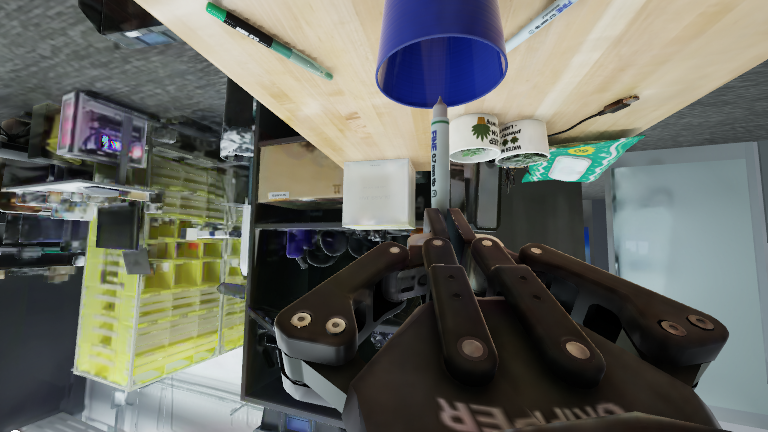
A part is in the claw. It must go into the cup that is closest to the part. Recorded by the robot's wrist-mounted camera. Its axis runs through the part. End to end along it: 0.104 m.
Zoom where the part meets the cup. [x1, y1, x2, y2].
[290, 0, 580, 290]
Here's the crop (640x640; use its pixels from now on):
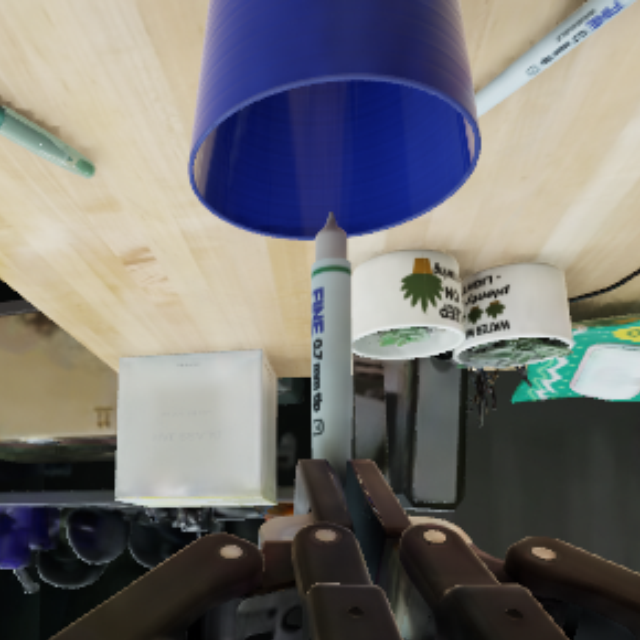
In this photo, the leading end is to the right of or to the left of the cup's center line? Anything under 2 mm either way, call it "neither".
neither
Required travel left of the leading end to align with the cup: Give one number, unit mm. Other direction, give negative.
+1
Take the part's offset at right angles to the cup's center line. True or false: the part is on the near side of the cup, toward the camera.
True
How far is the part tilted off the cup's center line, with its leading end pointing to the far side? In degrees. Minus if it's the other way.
0
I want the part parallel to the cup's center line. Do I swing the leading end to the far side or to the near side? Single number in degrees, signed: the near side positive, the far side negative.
0
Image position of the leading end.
[331, 212]
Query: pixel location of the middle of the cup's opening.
[328, 176]
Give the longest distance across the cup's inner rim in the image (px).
283 px
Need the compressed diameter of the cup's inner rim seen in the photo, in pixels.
155 px
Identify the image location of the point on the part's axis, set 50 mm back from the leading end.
[332, 394]
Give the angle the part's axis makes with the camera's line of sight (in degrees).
62°
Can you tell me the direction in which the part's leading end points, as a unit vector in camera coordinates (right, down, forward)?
[0.02, -0.99, 0.10]
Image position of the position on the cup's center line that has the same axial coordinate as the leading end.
[329, 232]
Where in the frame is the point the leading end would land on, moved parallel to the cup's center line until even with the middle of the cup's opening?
[330, 152]
